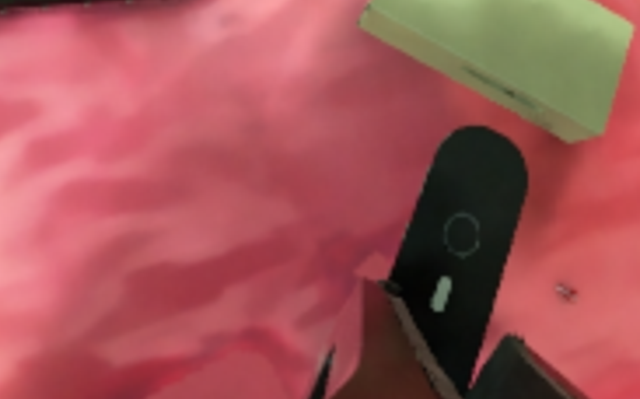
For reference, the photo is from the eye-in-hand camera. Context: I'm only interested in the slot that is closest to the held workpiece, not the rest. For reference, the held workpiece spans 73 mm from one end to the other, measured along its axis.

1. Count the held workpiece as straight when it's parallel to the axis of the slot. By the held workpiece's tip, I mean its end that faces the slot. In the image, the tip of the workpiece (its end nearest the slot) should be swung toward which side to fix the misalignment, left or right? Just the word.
right
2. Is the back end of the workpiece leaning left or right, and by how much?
Right, 2°
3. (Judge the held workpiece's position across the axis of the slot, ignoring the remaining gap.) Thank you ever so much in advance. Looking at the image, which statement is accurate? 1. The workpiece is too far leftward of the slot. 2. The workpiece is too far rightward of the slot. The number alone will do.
2
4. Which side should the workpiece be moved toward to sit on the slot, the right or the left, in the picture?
left
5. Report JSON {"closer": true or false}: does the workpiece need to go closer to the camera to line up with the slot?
{"closer": false}
